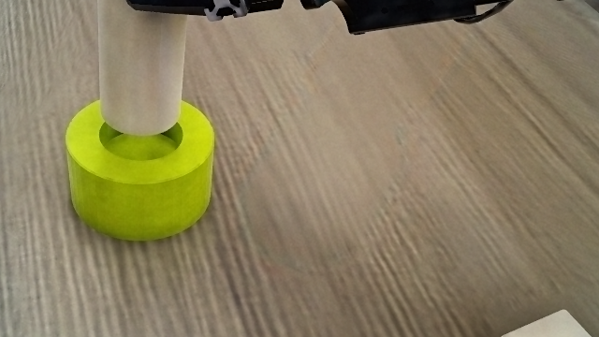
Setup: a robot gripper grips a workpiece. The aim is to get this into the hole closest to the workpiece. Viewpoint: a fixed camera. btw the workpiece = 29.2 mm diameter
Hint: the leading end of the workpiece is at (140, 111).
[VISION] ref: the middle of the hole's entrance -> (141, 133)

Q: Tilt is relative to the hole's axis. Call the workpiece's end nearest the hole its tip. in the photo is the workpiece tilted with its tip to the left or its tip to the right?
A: left
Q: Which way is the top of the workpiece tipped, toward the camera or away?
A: toward
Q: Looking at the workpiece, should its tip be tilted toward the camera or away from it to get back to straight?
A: toward
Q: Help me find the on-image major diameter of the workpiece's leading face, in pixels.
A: 80
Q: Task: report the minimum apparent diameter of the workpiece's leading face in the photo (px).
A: 50
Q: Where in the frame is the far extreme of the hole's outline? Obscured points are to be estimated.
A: (141, 109)
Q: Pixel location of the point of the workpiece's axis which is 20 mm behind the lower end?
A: (141, 67)
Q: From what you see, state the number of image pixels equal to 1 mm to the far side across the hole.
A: 1.6
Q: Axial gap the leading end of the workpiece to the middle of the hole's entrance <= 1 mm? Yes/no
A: no
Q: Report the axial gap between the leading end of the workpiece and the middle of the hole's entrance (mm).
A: 11.2
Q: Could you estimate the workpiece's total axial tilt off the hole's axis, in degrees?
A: 3
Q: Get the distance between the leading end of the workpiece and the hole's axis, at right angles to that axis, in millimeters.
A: 0.4
